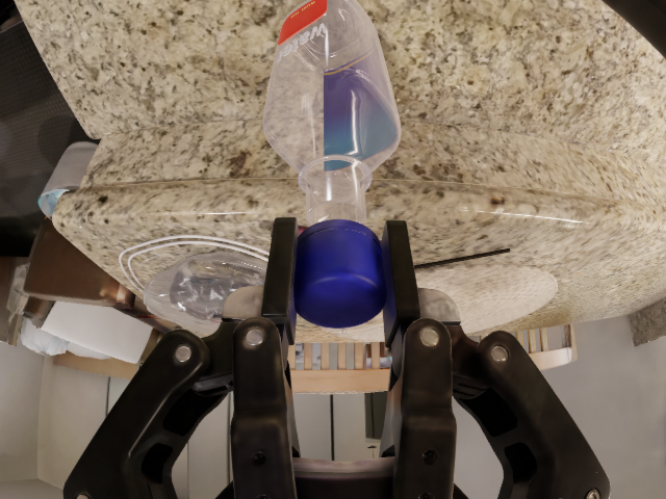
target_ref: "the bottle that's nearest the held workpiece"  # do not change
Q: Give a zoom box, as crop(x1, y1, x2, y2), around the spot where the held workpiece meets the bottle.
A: crop(230, 120, 450, 340)
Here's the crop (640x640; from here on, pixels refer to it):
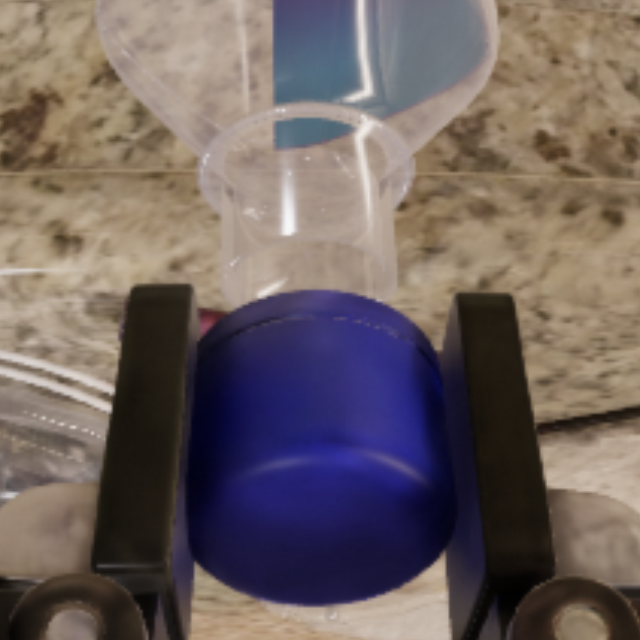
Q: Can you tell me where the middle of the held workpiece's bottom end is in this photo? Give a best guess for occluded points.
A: (313, 384)
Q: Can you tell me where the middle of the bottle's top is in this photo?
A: (309, 283)
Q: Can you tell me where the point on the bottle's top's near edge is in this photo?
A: (307, 231)
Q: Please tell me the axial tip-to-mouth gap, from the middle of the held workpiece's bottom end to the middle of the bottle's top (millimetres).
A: 21.6
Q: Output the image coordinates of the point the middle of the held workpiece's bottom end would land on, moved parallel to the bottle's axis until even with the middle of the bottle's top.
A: (309, 237)
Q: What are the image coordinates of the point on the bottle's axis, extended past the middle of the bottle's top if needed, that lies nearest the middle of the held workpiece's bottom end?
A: (312, 423)
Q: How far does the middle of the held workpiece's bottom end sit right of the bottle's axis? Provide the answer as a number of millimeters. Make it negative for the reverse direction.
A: +0.2
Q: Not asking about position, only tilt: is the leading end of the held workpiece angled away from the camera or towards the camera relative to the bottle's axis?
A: away
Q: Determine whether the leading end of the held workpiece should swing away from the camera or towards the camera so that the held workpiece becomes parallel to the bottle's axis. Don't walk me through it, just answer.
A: towards
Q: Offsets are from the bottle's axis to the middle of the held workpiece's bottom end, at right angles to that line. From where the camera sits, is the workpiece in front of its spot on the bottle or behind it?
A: in front
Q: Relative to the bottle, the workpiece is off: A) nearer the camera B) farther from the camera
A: A
